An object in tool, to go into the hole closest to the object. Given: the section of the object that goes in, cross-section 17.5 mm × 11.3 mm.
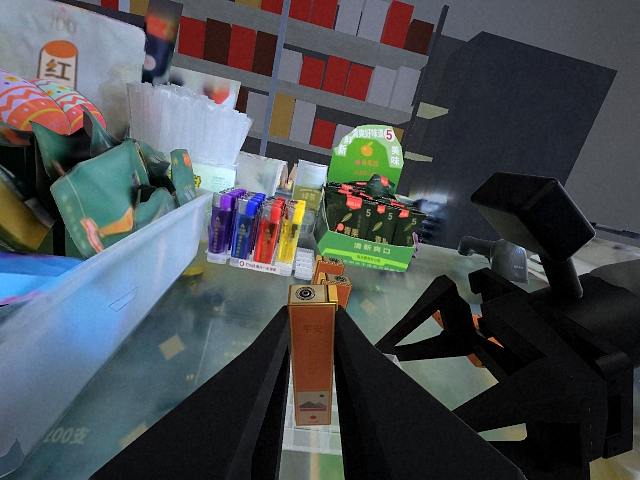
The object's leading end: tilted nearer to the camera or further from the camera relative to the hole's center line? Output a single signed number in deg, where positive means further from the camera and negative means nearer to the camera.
17
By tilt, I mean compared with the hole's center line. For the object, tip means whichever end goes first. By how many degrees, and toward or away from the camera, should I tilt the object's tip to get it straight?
17 degrees, toward the camera.
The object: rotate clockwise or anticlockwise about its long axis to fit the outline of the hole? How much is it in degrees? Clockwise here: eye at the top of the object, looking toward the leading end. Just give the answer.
1° anticlockwise
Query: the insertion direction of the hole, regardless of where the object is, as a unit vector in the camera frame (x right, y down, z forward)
[-0.22, 0.94, 0.28]
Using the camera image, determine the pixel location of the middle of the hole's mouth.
[311, 418]
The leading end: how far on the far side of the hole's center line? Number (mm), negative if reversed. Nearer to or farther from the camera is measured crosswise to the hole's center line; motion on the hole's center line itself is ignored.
-2
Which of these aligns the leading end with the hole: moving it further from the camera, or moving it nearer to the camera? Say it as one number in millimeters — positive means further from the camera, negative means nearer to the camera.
2
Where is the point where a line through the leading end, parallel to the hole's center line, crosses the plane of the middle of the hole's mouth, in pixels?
[311, 422]
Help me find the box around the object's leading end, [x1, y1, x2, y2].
[295, 402, 331, 426]
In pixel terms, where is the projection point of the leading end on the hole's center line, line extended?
[313, 410]
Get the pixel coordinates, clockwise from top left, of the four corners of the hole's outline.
[294, 405], [327, 409], [329, 432], [293, 428]
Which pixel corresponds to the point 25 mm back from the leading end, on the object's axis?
[313, 385]
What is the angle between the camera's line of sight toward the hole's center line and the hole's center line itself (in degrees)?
42
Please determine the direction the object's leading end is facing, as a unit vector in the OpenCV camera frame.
[-0.01, 0.86, 0.51]
